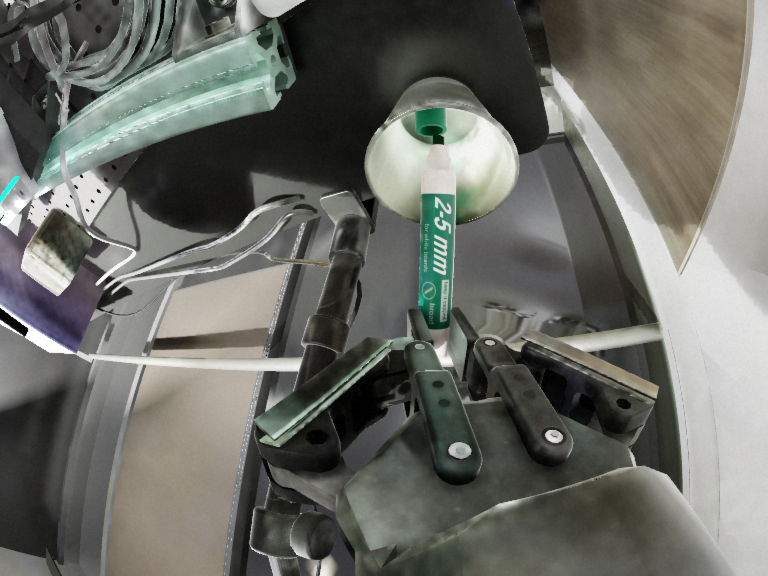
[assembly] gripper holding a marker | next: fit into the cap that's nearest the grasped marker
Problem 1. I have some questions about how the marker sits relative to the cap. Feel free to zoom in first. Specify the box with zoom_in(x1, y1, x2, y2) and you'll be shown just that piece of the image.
zoom_in(400, 100, 500, 200)
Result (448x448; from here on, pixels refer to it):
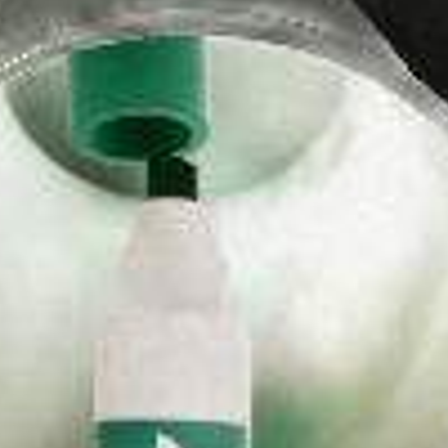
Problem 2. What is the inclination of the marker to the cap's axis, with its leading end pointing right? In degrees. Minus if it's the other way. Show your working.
Leading end at [167, 149]
30 mm back along its center line: [166, 417]
If it were straight, that would be at [184, 408]
The difference has a component of 18.5 px left
At about 9.42 px/mm, that's 18.5 / 9.42 = 2.0 mm
Its rear end leans asin(2.0 / 30) = 4° that way, so its leading end points right
Answer: 4
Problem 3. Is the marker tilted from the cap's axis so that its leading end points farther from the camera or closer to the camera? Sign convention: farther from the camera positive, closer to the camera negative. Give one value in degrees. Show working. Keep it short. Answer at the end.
If it were straight, the marker would be seen about 65° from end-on
It's seen about 75° from end-on
Its rear end leans 75 - 65 = 10° farther from the camera, so its leading end points closer to the camera
Answer: -10
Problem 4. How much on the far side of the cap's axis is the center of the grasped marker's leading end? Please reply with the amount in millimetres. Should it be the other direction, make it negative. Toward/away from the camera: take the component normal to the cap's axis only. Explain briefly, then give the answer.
Leading end at [167, 149], cap at [140, 137]
Gap along the axis ≈ 6.1 mm
Pushed straight in, it lands at [163, 100]
Its miss has a component of 36.2 px closer to the camera
Scale that way ≈ 3.79 px/mm
Offset = 36.2 / 3.79 = 9.6 mm
Answer: -9.6
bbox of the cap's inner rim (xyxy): [87, 114, 194, 159]
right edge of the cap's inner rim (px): [194, 135]
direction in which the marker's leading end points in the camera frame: [0.01, -0.98, -0.21]
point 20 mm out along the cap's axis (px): [151, 295]
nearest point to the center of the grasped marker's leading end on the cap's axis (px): [144, 184]
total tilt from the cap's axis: 11°
